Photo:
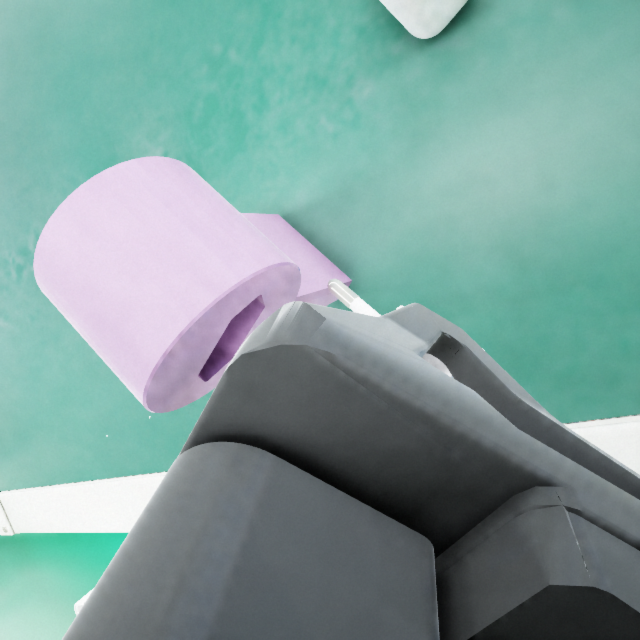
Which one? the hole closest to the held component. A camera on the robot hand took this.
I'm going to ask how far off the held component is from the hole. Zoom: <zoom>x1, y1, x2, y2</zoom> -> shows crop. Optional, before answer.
<zoom>60, 80, 420, 440</zoom>
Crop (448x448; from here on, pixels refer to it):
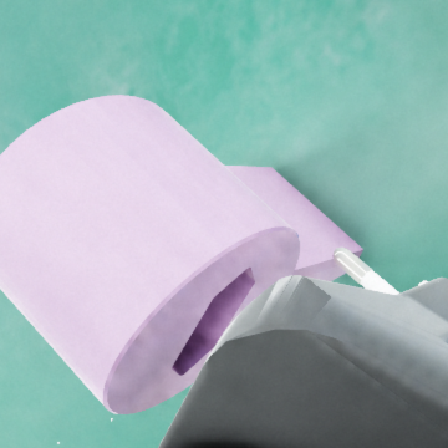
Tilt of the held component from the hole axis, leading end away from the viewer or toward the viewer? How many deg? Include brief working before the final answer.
If it were straight, the held component would be seen about 76° from end-on
It's seen about 69° from end-on
Its back end leans 76 - 69 = 7° toward the viewer, so its leading end points away from the viewer
Answer: 7° away
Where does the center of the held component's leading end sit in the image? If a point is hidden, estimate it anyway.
(317,281)
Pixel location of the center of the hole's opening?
(213,325)
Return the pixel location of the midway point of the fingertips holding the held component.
(413,363)
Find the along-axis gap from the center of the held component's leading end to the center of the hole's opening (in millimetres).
10.9
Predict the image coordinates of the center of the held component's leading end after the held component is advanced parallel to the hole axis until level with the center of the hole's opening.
(283,249)
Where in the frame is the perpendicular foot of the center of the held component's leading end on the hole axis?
(246,358)
